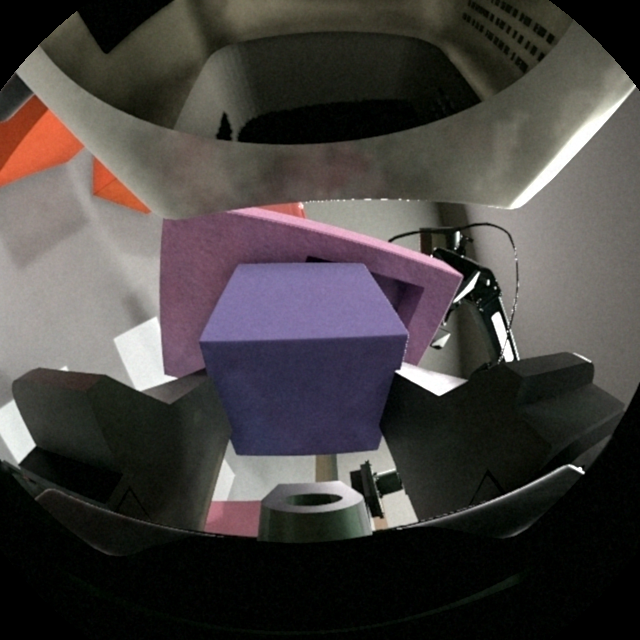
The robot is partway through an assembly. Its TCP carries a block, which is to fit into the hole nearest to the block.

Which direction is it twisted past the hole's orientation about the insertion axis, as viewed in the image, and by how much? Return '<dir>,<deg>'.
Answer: counterclockwise,14
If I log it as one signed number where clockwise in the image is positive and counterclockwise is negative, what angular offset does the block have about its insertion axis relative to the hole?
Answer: -14°
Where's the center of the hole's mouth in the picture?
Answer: (351, 327)
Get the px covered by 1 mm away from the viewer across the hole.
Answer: 1.6
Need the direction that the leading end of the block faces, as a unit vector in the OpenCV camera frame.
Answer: [-0.07, -0.50, 0.86]
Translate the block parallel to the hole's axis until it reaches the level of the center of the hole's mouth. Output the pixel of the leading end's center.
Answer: (302, 318)
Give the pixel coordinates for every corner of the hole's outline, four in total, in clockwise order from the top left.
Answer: (307, 255), (427, 287), (382, 380), (279, 363)
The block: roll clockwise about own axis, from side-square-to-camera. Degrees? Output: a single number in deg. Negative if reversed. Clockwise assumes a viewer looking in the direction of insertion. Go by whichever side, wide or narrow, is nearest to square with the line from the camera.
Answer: +1
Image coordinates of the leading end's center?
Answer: (302, 319)
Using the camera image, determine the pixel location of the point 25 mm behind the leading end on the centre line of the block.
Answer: (304, 348)
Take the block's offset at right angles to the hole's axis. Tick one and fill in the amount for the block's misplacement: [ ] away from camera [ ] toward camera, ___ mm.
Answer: Toward camera, 11 mm
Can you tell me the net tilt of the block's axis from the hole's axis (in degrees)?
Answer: 1
